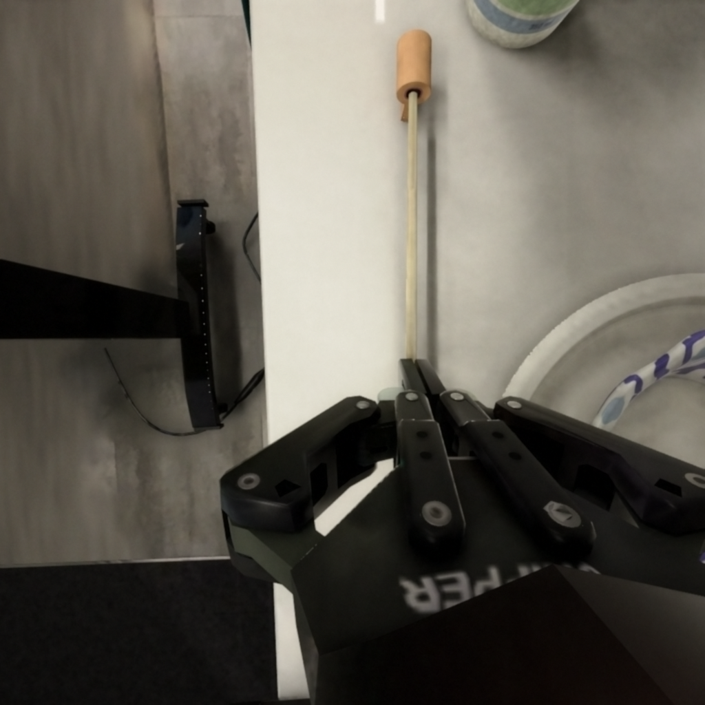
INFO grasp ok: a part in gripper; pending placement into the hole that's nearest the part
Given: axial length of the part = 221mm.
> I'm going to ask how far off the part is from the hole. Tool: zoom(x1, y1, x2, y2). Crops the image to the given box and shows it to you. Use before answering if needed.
zoom(370, 80, 470, 180)
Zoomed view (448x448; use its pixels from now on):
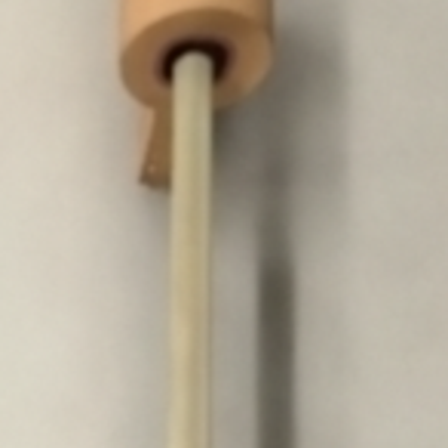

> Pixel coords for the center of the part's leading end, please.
(193, 62)

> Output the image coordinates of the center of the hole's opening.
(194, 63)

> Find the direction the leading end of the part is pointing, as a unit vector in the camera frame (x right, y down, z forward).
[0.00, -1.00, -0.02]

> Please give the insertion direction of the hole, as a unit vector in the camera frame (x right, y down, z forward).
[0.01, -1.00, -0.05]

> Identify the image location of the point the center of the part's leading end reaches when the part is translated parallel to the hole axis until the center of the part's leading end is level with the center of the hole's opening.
(193, 41)

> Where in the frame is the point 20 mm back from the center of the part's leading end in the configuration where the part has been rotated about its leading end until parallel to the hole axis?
(190, 249)

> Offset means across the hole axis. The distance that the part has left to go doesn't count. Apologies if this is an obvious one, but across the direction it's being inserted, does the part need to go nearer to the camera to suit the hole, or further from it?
further

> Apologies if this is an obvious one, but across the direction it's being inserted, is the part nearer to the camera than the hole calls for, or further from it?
nearer

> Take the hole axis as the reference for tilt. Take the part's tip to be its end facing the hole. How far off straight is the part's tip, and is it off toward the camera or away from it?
2°, away from the camera

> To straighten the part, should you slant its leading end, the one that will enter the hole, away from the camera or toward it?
toward

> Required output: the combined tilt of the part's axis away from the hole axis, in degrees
2
